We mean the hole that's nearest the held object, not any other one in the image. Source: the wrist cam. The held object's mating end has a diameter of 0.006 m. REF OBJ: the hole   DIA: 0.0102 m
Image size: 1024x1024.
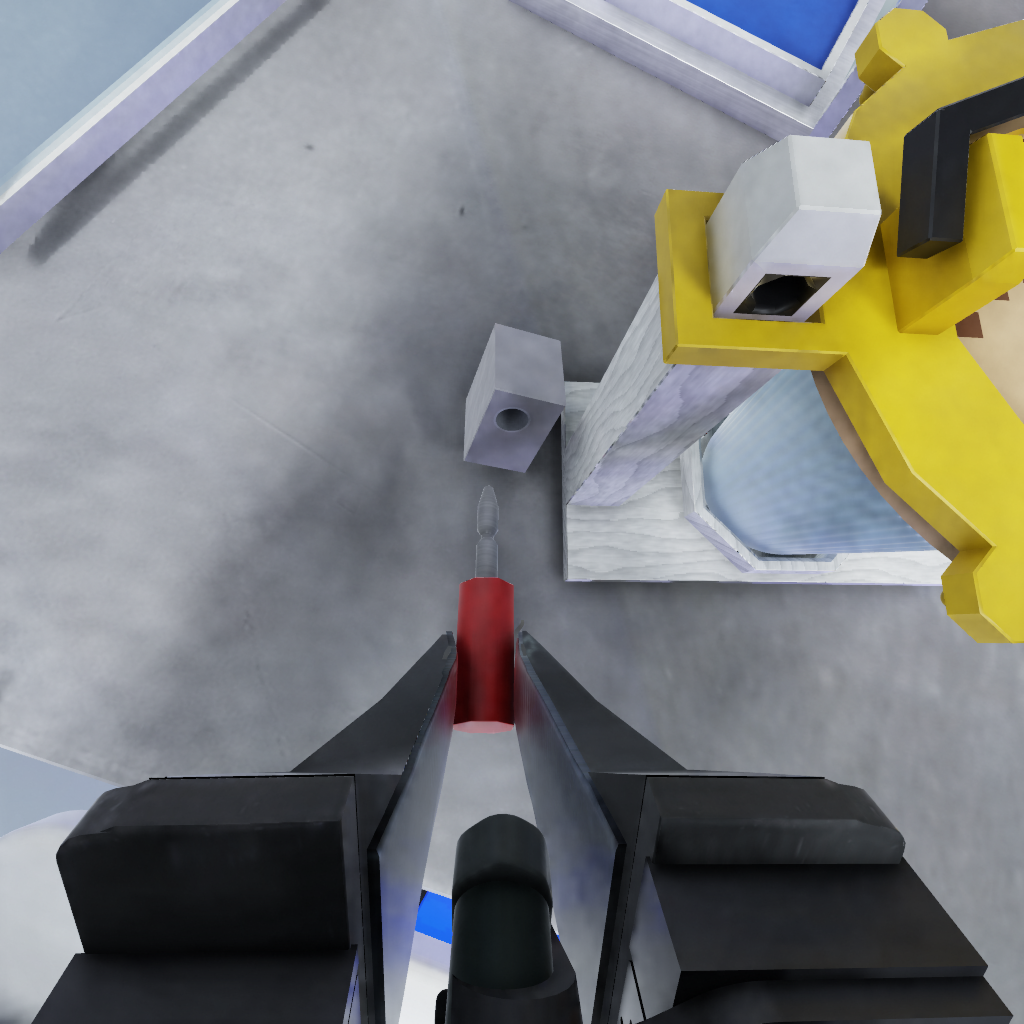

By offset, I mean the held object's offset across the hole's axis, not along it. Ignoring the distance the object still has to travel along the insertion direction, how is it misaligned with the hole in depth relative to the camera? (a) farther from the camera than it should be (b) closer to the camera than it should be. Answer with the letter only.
a
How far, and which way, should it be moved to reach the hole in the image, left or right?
7.2 mm right
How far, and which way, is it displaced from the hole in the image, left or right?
7.2 mm left
